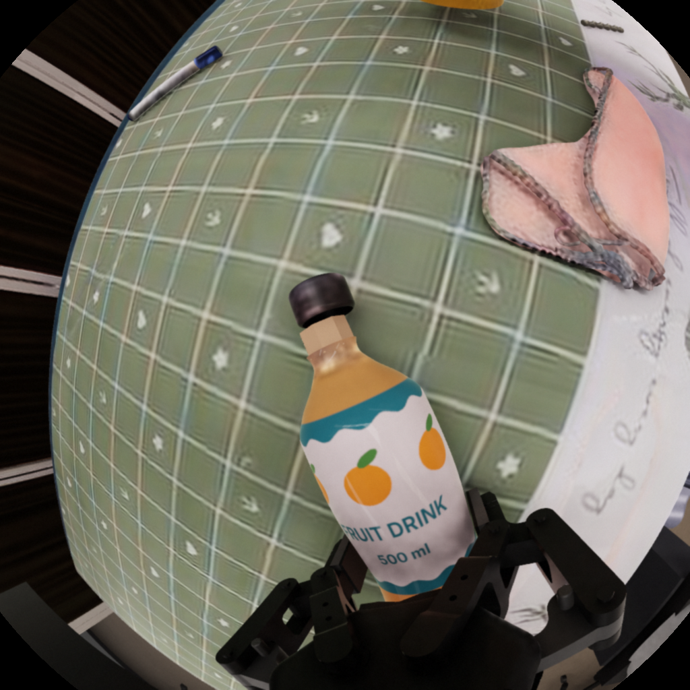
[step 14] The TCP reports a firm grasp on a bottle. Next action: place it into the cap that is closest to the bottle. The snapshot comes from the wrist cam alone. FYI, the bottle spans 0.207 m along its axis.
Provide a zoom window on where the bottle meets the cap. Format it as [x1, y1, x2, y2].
[250, 270, 470, 490]
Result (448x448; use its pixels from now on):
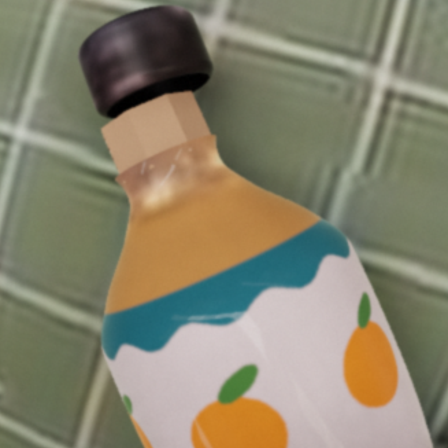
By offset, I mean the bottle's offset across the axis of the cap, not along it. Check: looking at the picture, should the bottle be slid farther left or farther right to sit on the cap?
Farther right
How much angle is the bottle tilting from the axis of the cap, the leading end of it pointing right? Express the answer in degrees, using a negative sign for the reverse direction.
-3
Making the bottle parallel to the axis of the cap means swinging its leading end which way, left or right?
Right
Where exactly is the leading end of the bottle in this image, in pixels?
(146, 113)
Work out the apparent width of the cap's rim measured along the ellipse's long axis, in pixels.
109 px
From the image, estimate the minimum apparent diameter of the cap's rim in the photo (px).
24 px
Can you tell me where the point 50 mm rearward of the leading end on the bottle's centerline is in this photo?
(230, 307)
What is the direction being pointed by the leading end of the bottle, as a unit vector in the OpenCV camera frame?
[-0.40, -0.91, 0.12]
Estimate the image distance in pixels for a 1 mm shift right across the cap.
4.2
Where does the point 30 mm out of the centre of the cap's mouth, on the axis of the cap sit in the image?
(203, 214)
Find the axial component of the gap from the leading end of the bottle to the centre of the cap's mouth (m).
0.0026 m
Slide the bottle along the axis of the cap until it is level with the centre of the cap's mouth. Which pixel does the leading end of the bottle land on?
(142, 103)
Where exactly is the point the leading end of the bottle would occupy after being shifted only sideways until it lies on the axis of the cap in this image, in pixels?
(162, 106)
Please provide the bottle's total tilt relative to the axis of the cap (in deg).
3°
